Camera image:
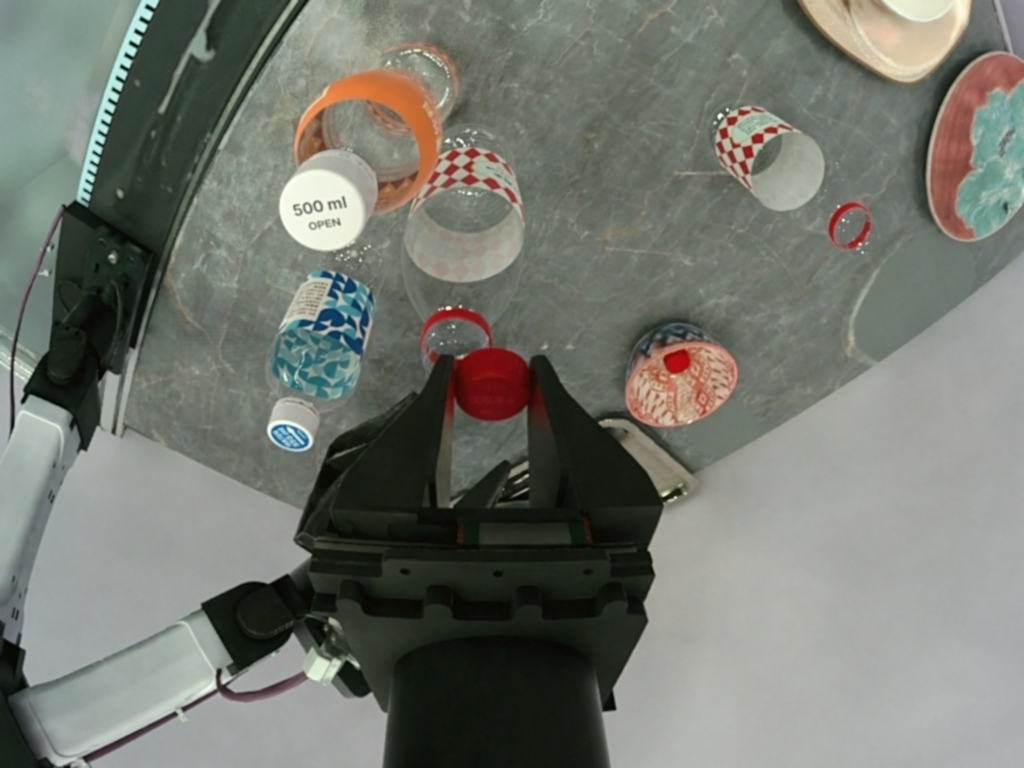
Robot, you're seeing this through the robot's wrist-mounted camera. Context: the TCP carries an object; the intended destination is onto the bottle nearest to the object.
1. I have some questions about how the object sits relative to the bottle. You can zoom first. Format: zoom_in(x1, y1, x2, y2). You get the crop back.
zoom_in(360, 250, 620, 510)
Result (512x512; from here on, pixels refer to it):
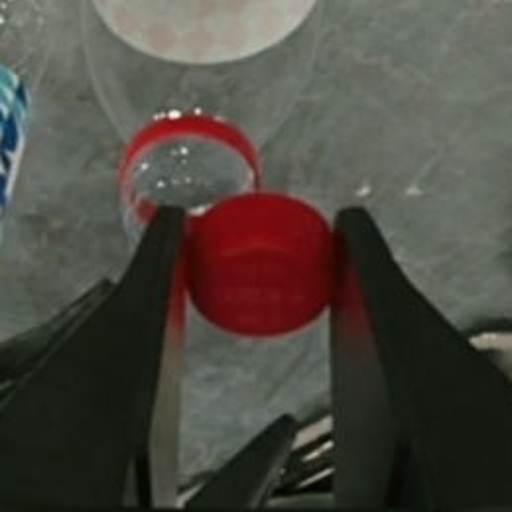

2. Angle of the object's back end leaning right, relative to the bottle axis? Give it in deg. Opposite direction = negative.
-1

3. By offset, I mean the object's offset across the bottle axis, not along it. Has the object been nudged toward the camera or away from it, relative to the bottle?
Away from it

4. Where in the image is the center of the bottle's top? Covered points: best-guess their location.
[186, 227]

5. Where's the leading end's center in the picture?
[260, 246]

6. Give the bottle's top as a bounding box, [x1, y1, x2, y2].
[124, 180, 248, 269]

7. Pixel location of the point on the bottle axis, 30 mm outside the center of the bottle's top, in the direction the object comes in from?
[180, 349]

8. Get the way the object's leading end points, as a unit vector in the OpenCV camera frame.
[-0.03, -0.72, 0.69]

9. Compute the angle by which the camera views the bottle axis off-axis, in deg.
44 degrees

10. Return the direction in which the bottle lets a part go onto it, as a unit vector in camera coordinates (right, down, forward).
[-0.04, -0.72, 0.69]

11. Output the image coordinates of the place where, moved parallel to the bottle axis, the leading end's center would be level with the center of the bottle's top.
[260, 242]

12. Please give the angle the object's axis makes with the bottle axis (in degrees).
1 degree
